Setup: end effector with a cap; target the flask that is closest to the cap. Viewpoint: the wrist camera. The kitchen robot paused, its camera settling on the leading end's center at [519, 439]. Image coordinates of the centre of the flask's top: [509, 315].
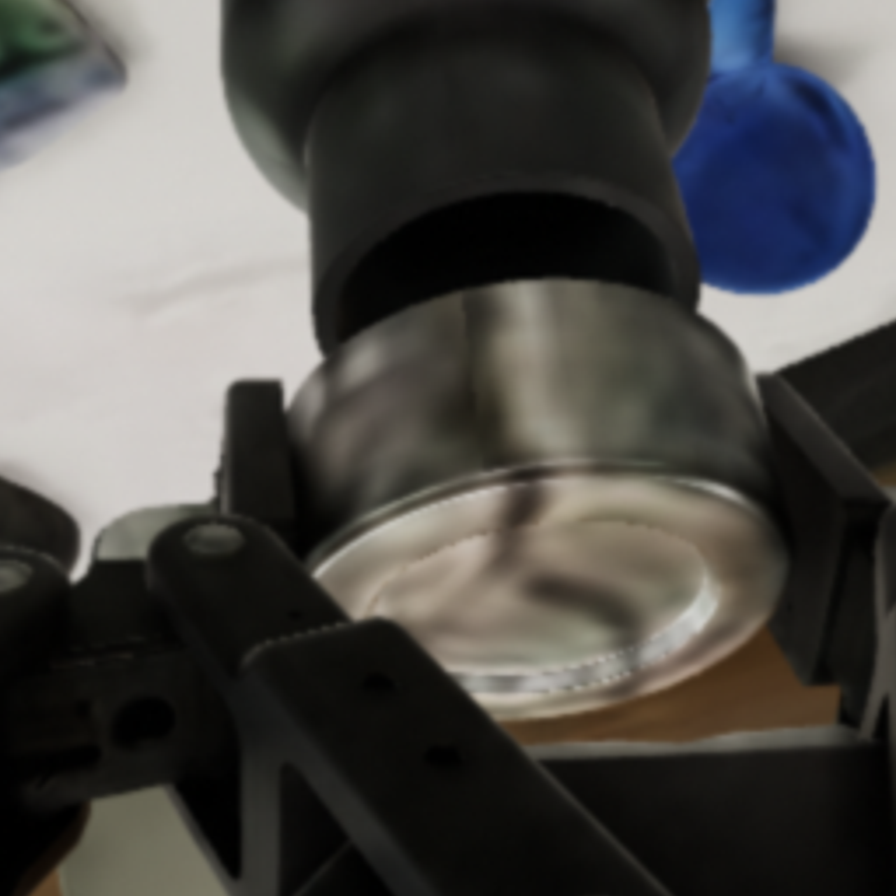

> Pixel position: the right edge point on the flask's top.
[704, 286]
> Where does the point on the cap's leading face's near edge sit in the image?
[494, 279]
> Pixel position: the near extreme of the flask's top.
[487, 175]
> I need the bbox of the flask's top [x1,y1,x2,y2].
[311, 173, 703, 431]
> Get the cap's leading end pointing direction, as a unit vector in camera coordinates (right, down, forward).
[-0.01, -0.78, 0.62]
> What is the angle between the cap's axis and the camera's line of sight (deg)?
55
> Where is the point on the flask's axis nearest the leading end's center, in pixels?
[526, 427]
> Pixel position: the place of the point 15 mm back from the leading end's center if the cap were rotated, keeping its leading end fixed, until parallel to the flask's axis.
[534, 550]
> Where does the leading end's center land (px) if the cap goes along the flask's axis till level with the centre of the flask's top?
[503, 328]
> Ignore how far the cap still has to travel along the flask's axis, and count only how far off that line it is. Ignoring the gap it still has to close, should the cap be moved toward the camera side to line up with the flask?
Yes
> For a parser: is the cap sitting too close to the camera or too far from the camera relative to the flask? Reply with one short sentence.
It is too far from the camera.
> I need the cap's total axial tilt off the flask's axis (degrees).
1
